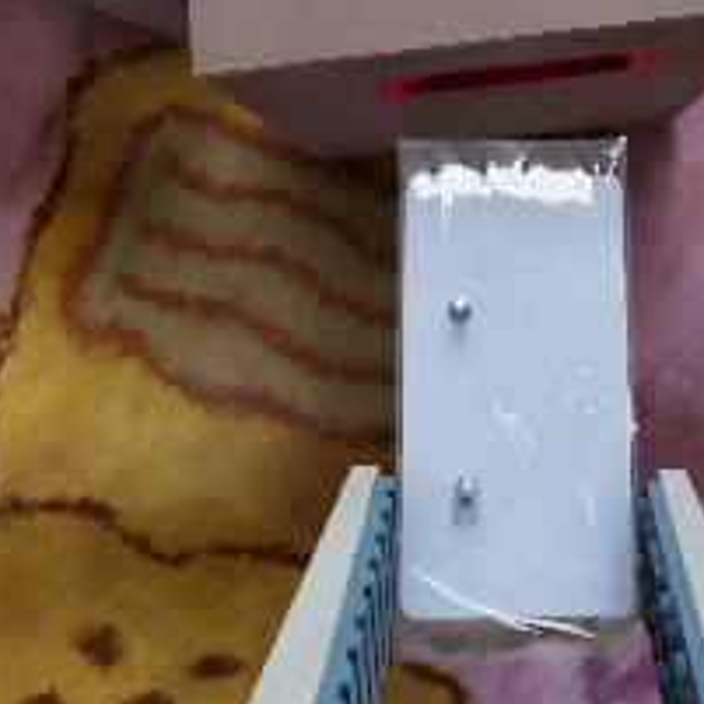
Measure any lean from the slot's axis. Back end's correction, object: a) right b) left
a
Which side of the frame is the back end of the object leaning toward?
Left
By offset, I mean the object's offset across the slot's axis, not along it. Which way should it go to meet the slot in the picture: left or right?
Right
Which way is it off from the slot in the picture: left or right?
Left
